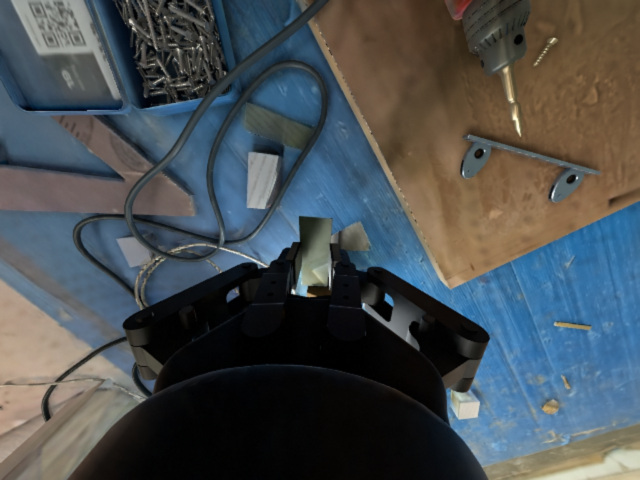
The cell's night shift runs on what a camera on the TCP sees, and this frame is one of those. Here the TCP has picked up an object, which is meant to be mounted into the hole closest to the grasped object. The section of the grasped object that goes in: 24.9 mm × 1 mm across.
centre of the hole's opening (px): [326, 286]
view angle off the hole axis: 57 degrees
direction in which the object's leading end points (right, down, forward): [-0.03, 0.85, 0.52]
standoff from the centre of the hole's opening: 2.3 mm
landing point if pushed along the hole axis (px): [314, 288]
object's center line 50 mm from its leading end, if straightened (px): [315, 235]
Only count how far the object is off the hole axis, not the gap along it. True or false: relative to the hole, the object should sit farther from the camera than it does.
True
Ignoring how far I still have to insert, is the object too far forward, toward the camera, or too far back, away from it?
It's too far forward.
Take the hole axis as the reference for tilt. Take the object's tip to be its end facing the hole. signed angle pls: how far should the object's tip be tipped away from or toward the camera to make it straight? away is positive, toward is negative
-12°
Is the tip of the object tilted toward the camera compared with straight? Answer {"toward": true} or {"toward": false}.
{"toward": false}
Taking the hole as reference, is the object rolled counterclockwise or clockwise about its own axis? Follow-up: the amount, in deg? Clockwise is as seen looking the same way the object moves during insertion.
clockwise, 1 degree
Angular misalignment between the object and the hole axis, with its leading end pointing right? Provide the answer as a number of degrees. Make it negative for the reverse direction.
-1
